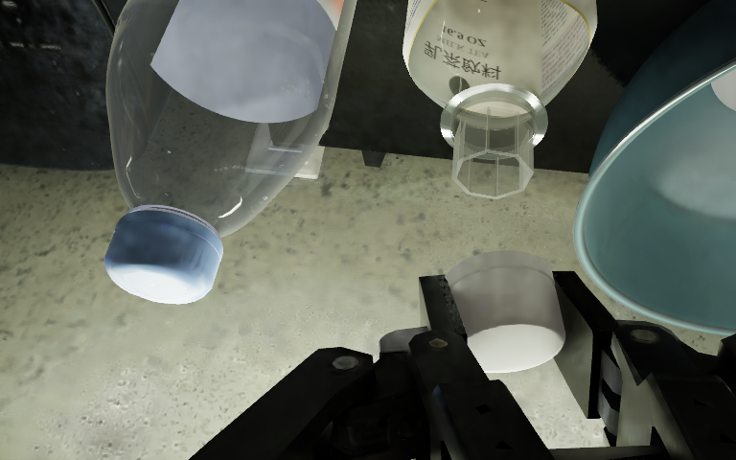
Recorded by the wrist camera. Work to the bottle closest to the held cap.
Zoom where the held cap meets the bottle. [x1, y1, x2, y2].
[330, 120, 620, 410]
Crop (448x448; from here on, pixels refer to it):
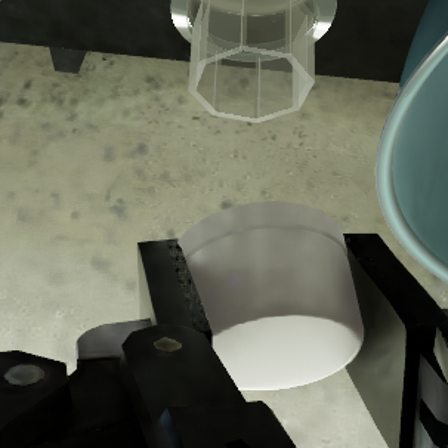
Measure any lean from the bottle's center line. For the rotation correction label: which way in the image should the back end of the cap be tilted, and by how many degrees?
Left, 9°
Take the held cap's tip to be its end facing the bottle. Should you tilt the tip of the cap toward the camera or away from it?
toward
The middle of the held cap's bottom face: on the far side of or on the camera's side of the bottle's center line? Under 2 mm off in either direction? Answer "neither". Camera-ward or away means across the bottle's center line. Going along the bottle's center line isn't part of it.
neither
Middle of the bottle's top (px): (249, 86)
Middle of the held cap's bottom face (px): (257, 250)
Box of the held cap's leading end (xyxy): [172, 200, 342, 294]
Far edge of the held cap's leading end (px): (256, 294)
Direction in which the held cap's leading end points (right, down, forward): [-0.02, -0.78, 0.62]
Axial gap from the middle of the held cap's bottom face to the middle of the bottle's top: 0.035 m
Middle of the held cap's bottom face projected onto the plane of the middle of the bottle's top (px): (260, 88)
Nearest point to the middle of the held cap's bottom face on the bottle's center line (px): (245, 248)
